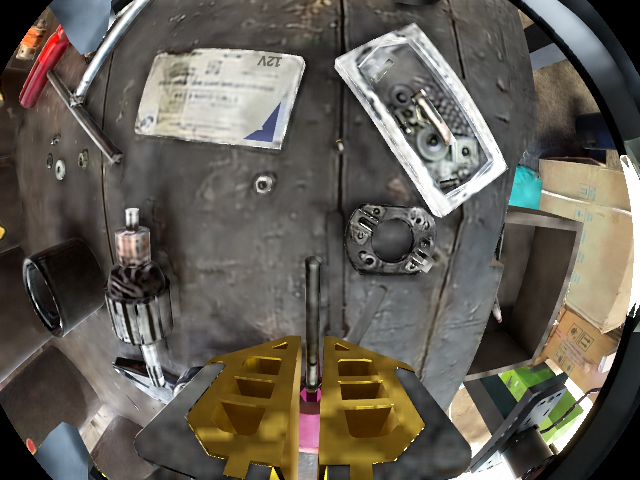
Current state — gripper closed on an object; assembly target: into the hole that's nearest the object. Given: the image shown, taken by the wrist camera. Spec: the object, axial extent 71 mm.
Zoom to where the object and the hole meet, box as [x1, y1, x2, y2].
[250, 320, 350, 420]
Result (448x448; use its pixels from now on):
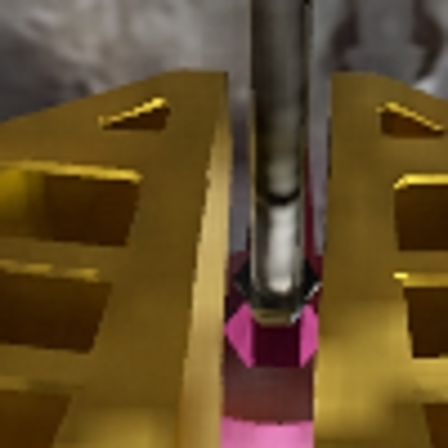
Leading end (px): [276, 299]
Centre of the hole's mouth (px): [275, 330]
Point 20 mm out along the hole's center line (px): [277, 204]
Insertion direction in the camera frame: [-0.03, 0.96, 0.27]
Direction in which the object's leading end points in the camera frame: [-0.03, 0.89, 0.45]
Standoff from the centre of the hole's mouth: 0.5 cm
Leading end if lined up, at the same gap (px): [276, 301]
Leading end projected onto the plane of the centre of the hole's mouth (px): [276, 328]
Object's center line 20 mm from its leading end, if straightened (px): [278, 165]

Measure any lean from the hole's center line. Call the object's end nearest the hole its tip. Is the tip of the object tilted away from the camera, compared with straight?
Yes

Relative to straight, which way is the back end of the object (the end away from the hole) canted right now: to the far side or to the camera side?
Camera side

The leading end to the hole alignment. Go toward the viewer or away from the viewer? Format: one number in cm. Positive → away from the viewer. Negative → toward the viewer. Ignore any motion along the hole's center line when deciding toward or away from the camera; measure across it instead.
0.0
